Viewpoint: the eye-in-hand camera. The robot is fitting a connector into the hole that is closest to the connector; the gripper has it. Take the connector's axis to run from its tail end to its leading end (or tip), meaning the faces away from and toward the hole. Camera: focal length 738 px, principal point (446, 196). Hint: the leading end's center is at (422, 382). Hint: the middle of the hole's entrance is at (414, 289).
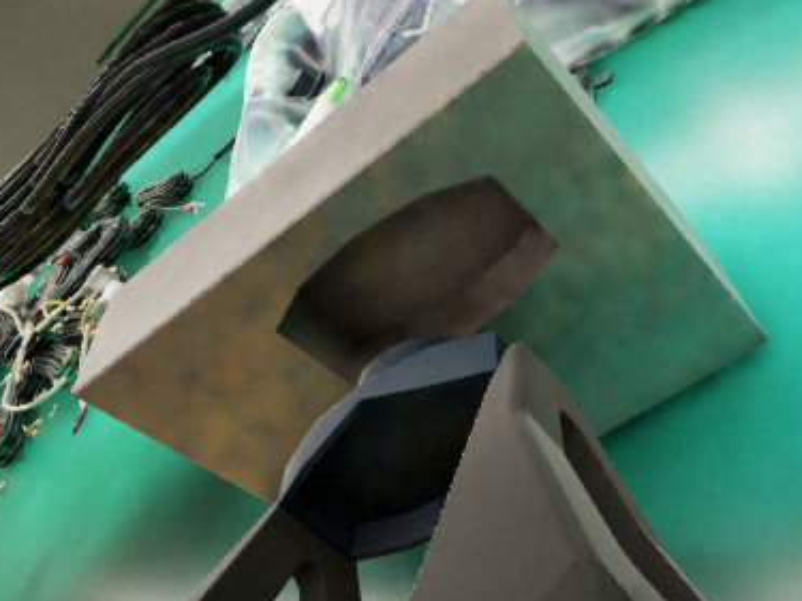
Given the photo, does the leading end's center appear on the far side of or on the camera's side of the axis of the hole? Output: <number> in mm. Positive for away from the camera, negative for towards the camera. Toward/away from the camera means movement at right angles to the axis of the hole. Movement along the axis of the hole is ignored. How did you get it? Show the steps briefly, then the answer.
Leading end at (422, 382), hole at (414, 289)
Gap along the axis ≈ 7.1 mm
Pushed straight in, it lands at (419, 357)
Its miss has a component of 68.1 px away from the camera
Scale that way ≈ 3.59 px/mm
Offset = 68.1 / 3.59 = 19.0 mm
=> +19.0
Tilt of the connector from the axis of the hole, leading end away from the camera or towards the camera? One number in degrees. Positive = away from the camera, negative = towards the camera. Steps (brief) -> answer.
Leading end at (422, 382)
20 mm back along its center line: (418, 458)
If it were straight, that would be at (429, 467)
The difference has a component of 8.6 px towards the camera
At about 3.48 px/mm, that's 8.6 / 3.48 = 2.5 mm
Its tail end leans asin(2.5 / 20) = 7° that way, so its leading end points away from the camera
=> +7
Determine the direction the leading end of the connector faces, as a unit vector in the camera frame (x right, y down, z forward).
[0.01, -0.45, 0.89]
